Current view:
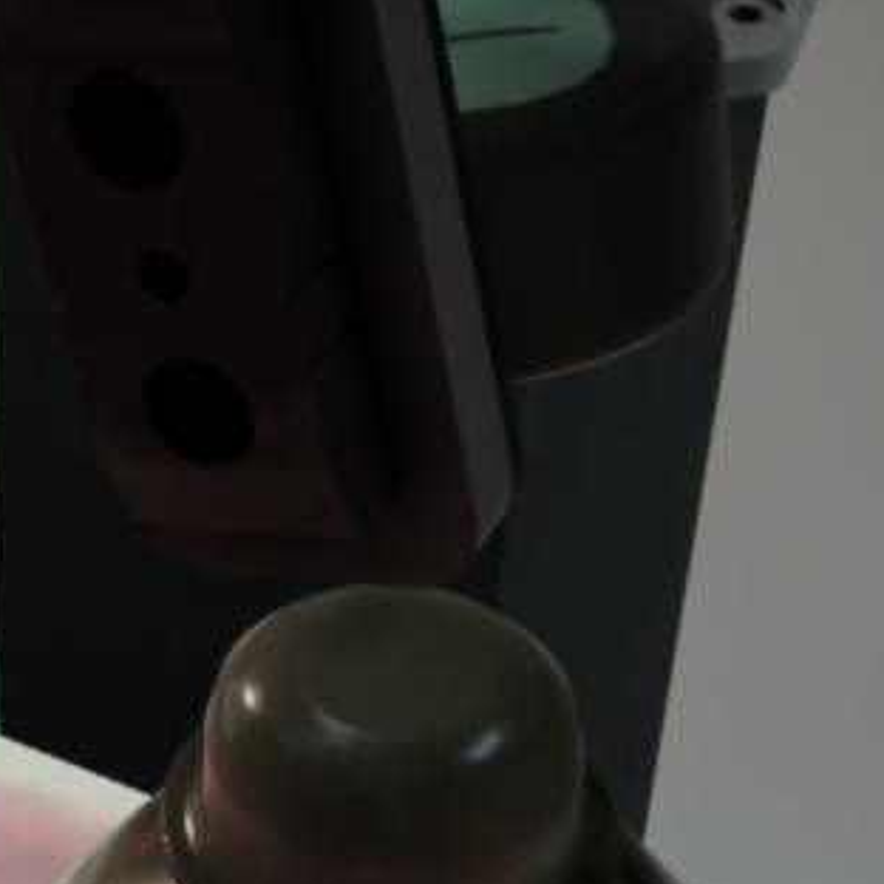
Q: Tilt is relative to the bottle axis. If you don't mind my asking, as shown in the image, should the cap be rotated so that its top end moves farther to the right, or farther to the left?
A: Its top end should move 8° farther to the right.

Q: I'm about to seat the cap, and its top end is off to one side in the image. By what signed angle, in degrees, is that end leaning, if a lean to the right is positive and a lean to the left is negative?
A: -8°

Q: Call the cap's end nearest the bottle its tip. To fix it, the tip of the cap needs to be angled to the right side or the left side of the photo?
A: It needs to be angled to the left side.

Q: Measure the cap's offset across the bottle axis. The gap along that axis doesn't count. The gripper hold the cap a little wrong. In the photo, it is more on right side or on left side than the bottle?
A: Right side

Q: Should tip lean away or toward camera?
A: away

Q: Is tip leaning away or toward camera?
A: toward

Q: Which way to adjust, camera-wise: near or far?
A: Far.

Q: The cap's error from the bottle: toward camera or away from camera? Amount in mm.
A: Toward camera, 2.2 mm.

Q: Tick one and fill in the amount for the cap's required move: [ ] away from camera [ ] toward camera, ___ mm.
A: Away from camera, 2.2 mm
